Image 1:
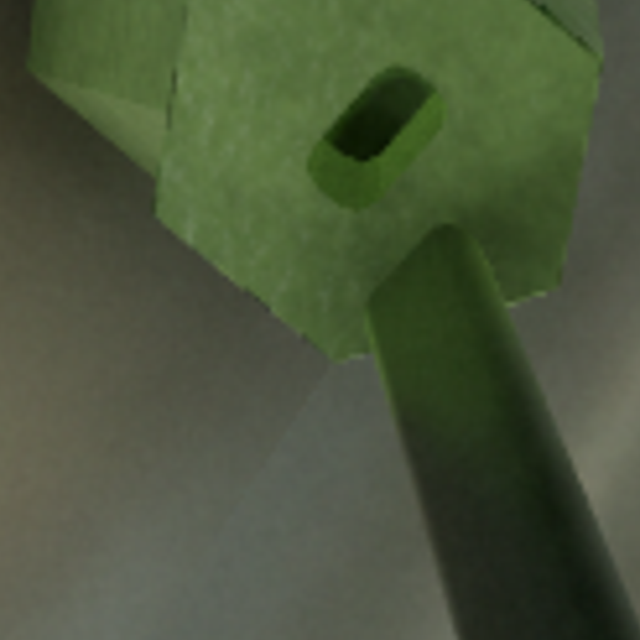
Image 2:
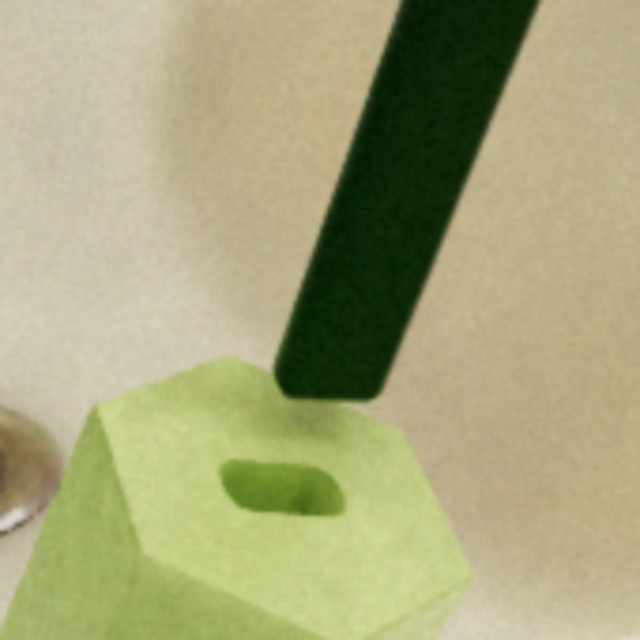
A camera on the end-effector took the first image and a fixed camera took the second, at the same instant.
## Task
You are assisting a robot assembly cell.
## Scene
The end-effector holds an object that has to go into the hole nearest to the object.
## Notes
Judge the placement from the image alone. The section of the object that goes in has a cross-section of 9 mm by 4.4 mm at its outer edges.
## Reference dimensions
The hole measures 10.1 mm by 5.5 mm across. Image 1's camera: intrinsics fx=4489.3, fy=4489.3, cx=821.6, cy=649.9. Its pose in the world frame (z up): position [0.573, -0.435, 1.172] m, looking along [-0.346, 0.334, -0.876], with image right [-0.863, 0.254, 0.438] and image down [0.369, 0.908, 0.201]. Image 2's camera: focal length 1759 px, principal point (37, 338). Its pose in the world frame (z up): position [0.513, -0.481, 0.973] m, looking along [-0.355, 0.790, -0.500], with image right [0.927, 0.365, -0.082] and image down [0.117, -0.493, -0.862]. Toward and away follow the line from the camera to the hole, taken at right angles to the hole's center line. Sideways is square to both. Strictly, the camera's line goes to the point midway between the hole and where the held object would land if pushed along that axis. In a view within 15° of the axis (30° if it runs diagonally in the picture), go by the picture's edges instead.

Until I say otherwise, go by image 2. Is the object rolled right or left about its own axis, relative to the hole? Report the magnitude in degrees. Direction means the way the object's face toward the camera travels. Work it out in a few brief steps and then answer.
Across its leading end, its midline runs from (269, 388) to (375, 394)
Matched to the hole, that would run from (270, 390) to (374, 393)
So it's rolled about 2° left
=> Left, 2 deg
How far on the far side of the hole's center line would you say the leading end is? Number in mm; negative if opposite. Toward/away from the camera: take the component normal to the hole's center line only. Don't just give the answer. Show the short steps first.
Image 2: leading end at (322, 391), hole at (283, 488)
Image 1: leading end at (422, 280), hole at (376, 138)
Let g be the gap along the axis, d the offset away from image 2's camera, and s the offset to the right in image 2
s ≈ -0.7 mm
In image 2 it looks 8.2 mm out along the axis: 0.79 g + 0.61 d = 8.2
In image 1 it looks 8.9 mm out along the axis: 0.22 g + 0.92 d + 0.34 s = 8.9
Solving: g = 3.3 mm, d = 9.1 mm
=> +9.1
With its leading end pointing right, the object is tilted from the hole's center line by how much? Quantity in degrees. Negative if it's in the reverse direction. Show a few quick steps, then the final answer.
Leading end at (322, 391)
20 mm back along its center line: (403, 176)
If it were straight, that would be at (428, 187)
The difference has a component of 26.4 px left
At about 14.09 px/mm, that's 26.4 / 14.09 = 1.9 mm
Its tail end leans asin(1.9 / 20) = 5° that way, so its leading end points right
=> +5
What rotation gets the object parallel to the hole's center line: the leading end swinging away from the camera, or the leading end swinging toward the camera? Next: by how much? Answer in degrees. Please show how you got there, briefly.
Leading end at (322, 391)
20 mm back along its center line: (403, 176)
If it were straight, that would be at (428, 187)
The difference has a component of 0.1 px away from the camera
At about 6.49 px/mm, that's 0.1 / 6.49 = 0.0 mm
Its tail end leans asin(0.0 / 20) = 0° that way
=> 0 deg
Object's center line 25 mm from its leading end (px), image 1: (455, 374)
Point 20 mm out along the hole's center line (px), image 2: (389, 284)
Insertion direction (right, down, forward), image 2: [-0.28, 0.75, 0.60]
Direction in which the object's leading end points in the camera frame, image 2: [-0.20, 0.79, 0.58]
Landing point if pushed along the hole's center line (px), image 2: (307, 421)
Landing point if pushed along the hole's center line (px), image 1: (422, 268)
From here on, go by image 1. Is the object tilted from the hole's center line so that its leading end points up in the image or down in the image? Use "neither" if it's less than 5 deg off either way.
neither
